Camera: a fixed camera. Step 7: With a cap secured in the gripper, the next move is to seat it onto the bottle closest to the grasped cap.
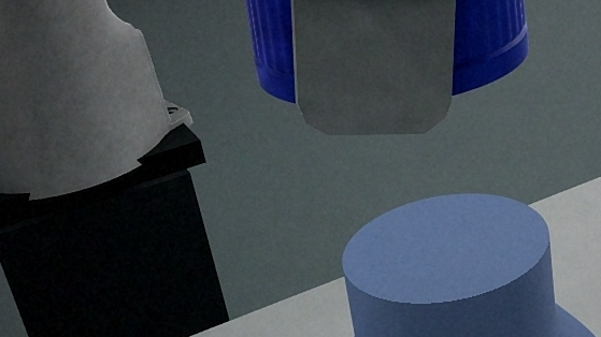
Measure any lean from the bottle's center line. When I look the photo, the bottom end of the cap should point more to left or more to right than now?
right

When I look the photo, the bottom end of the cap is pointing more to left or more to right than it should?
left

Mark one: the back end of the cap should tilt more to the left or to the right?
left

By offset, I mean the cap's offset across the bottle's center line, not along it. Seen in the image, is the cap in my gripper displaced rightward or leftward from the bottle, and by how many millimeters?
Leftward, 4 mm

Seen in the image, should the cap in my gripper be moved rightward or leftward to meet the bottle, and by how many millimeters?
Rightward, 4 mm

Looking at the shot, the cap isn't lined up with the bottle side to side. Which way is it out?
Left
